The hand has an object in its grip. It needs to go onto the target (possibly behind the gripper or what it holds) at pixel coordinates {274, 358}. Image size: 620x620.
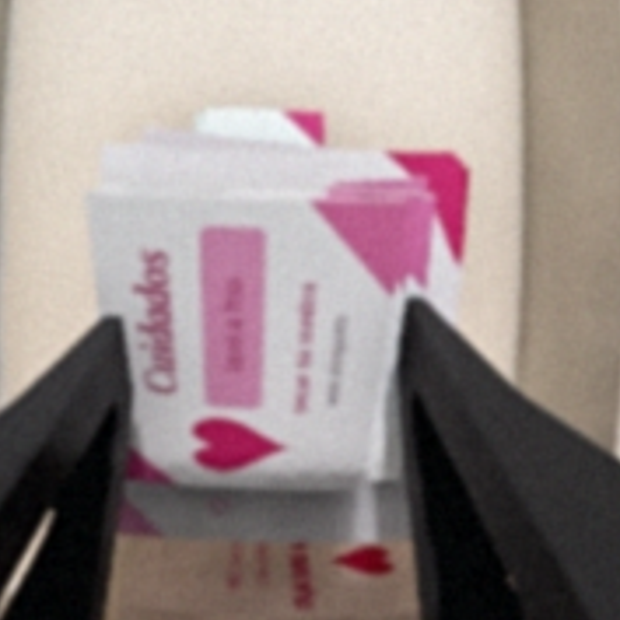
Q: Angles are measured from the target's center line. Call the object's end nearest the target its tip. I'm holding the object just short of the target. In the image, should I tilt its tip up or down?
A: Down
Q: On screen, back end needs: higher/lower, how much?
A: Higher, 30°
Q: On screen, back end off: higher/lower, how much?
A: Lower, 30°
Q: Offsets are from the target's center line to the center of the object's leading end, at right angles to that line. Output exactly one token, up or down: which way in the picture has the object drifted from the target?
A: up
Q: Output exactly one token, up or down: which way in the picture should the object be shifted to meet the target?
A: down
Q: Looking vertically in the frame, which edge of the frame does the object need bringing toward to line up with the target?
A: The bottom edge
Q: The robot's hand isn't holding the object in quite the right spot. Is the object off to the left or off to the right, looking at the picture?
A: It's off to the right.
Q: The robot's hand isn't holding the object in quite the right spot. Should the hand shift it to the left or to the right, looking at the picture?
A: It should shift it to the left.
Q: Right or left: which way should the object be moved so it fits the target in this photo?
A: left
